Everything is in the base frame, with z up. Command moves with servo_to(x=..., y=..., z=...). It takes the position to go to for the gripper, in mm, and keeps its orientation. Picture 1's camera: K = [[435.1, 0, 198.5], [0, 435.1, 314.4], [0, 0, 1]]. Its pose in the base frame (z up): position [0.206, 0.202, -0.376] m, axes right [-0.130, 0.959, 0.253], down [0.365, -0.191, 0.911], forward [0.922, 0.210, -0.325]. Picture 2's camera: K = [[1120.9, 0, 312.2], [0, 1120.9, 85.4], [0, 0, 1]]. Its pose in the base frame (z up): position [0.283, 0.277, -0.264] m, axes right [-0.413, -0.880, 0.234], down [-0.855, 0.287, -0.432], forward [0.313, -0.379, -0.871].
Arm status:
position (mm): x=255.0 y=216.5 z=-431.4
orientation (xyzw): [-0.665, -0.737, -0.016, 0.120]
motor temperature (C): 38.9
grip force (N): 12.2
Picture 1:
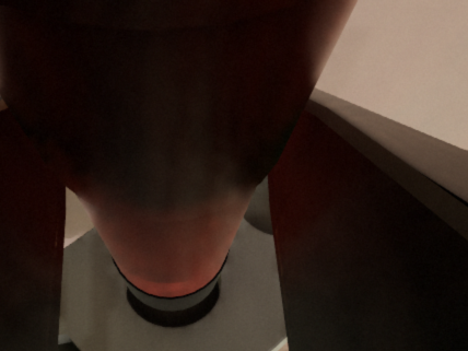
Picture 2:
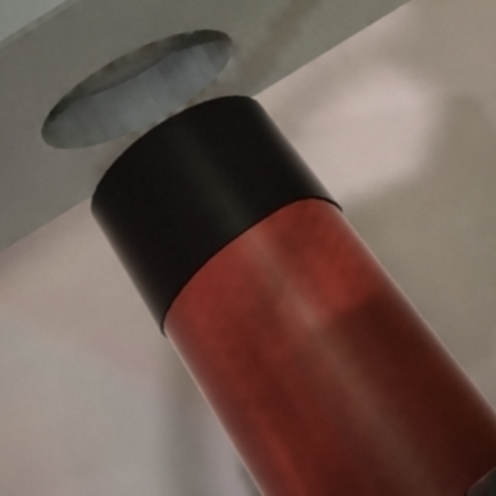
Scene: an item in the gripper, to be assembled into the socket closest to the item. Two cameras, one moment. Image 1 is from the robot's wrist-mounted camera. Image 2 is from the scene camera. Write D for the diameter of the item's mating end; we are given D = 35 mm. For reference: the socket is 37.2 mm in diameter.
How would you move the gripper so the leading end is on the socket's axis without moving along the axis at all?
servo_to(x=255.0, y=216.7, z=-431.0)

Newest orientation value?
[-0.665, -0.737, -0.016, 0.120]

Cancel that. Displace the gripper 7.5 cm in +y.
servo_to(x=255.0, y=291.5, z=-431.4)
